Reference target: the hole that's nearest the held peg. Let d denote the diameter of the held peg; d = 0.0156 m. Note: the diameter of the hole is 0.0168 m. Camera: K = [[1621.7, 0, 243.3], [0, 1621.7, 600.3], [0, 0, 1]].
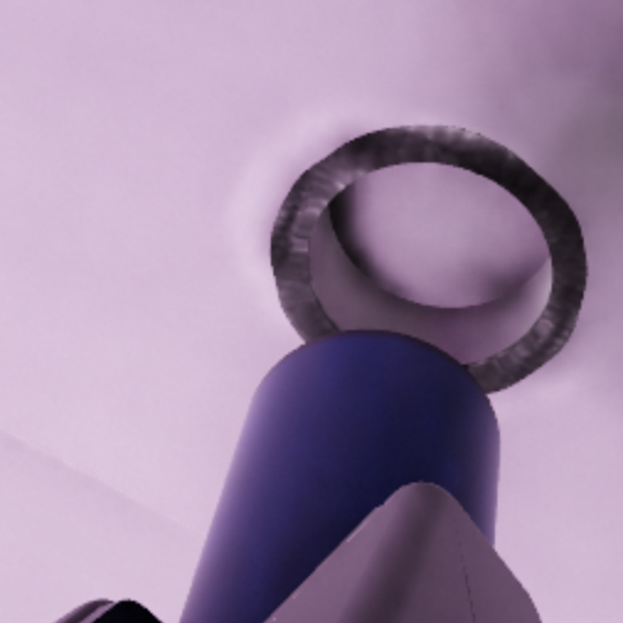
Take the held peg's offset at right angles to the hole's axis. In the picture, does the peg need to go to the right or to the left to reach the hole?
It needs to go to the right.
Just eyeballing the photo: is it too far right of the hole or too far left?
It's too far left.
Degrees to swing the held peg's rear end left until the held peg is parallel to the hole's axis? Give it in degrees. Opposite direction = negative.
2
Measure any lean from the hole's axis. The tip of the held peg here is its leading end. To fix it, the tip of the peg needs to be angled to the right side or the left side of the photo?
It needs to be angled to the right side.
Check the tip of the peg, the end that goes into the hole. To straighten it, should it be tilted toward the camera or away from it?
Toward the camera
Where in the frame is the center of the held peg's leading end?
(371, 441)
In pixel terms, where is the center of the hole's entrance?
(427, 273)
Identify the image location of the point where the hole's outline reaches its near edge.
(455, 165)
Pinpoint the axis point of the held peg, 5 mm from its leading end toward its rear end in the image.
(363, 484)
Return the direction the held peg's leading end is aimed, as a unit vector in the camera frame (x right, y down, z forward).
[0.16, -0.58, 0.80]
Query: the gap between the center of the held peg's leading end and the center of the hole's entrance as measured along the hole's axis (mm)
18.0 mm
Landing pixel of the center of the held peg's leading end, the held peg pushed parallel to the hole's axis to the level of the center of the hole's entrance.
(415, 275)
